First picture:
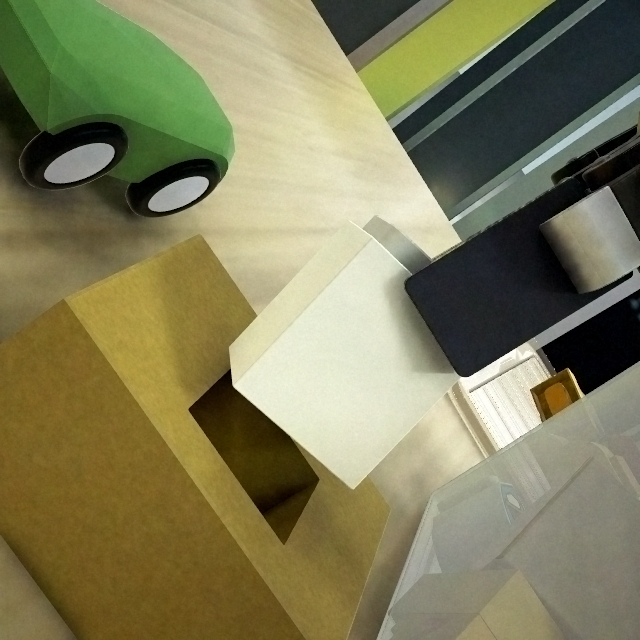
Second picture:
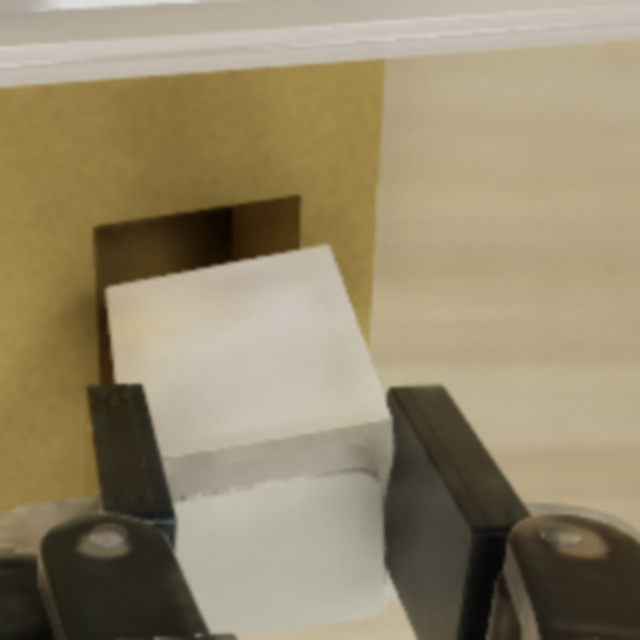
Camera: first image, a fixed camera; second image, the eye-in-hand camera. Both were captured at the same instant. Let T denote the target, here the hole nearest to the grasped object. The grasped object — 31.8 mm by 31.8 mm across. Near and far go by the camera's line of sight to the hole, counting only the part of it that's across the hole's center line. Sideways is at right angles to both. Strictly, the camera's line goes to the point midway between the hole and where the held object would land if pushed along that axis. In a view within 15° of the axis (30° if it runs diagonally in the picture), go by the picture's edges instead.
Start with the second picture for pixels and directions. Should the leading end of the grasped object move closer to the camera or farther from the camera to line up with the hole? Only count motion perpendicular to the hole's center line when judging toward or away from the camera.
Closer

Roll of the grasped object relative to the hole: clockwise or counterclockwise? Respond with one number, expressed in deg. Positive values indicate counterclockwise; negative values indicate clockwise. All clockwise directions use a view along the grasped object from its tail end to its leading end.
11

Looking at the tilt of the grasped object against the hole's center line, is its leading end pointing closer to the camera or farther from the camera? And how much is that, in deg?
0°

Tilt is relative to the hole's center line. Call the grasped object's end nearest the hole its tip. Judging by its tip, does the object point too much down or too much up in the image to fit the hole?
up

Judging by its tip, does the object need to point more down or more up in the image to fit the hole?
down

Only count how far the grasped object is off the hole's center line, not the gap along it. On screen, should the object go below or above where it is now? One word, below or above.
above

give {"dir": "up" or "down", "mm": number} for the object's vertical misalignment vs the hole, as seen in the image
{"dir": "down", "mm": 1.3}

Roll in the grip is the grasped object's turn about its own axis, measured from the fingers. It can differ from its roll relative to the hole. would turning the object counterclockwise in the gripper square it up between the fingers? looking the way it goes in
no
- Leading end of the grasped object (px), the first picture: [286, 415]
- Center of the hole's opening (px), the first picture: [259, 447]
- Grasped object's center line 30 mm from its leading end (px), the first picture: [386, 309]
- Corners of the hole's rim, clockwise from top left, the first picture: [187, 409], [237, 361], [319, 479], [284, 545]
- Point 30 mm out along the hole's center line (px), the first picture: [375, 376]
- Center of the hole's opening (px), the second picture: [199, 312]
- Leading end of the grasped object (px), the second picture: [229, 353]
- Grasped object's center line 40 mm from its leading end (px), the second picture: [272, 544]
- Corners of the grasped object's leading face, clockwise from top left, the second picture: [104, 286], [329, 243], [344, 414], [140, 450]
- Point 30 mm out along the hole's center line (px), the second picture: [283, 392]
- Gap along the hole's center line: 9.7 mm
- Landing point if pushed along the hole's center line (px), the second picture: [204, 329]
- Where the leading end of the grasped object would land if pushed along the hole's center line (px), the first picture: [250, 437]

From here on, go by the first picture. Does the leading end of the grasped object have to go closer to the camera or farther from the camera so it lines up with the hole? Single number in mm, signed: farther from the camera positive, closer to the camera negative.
1.2

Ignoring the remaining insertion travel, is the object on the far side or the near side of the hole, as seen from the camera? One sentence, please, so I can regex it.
It is on the near side.

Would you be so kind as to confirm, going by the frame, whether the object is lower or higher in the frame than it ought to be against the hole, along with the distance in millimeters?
Higher, 2.7 mm

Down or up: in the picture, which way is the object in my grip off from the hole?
up
